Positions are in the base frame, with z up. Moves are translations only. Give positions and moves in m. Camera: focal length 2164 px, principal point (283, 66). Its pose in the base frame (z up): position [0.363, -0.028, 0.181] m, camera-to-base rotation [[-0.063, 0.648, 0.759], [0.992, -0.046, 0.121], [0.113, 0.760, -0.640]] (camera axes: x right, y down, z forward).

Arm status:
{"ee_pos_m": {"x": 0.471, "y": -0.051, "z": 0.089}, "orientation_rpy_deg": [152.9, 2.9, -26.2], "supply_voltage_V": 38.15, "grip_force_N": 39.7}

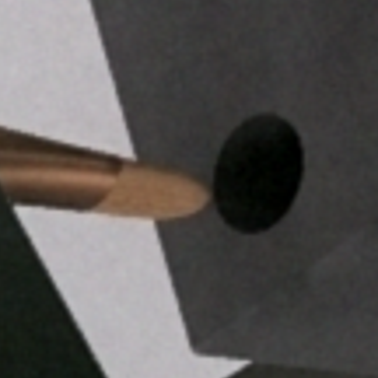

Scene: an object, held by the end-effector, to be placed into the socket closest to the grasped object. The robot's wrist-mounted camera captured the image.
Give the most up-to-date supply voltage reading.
38.15 V

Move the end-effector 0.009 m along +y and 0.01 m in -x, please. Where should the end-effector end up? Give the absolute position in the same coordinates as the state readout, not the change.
{"x": 0.461, "y": -0.042, "z": 0.089}

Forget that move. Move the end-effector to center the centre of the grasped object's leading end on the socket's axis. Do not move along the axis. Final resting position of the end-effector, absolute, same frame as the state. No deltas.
{"x": 0.469, "y": -0.050, "z": 0.087}
